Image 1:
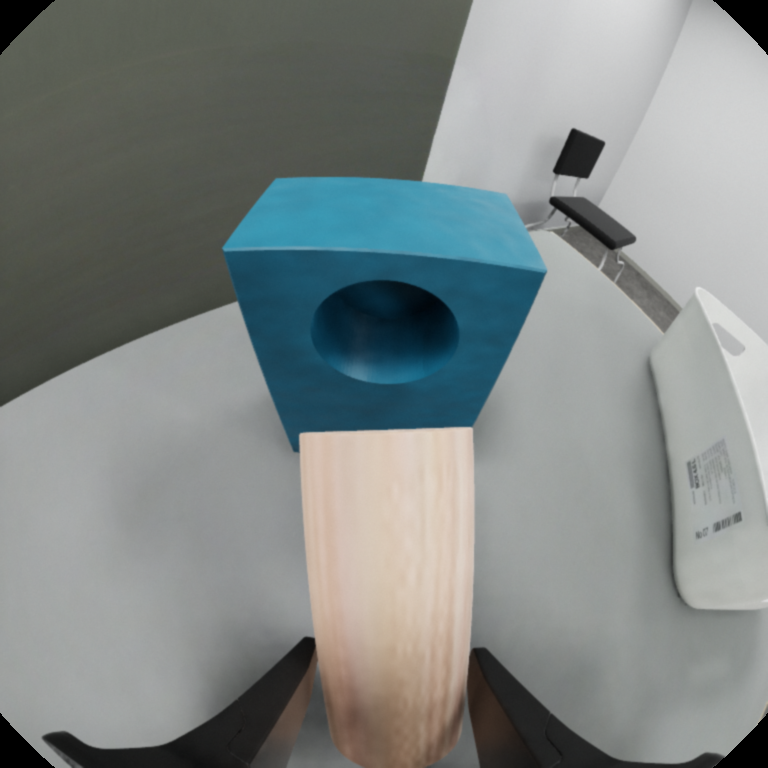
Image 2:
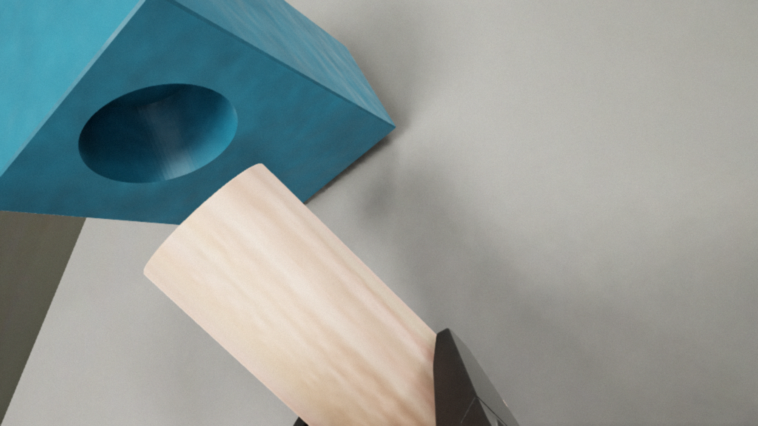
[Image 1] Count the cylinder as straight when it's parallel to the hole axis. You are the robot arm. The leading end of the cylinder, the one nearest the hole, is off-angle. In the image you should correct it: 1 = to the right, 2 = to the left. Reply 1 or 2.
1

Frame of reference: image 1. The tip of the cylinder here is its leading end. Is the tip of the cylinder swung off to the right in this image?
No.

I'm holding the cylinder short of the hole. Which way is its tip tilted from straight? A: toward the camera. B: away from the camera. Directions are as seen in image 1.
A

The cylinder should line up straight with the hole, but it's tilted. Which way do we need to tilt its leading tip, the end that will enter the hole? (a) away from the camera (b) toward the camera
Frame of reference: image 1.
a

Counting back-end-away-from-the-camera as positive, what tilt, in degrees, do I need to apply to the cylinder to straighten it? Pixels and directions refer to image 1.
-29 degrees

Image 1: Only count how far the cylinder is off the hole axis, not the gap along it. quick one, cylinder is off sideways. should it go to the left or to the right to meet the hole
to the left

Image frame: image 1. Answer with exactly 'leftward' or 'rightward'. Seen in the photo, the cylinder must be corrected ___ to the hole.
leftward

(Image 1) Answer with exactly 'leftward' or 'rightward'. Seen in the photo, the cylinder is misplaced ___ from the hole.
rightward

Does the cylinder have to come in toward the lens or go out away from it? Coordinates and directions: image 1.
in

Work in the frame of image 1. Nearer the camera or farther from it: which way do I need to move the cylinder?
Nearer the camera.

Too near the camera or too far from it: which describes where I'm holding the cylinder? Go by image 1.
Too far from it.
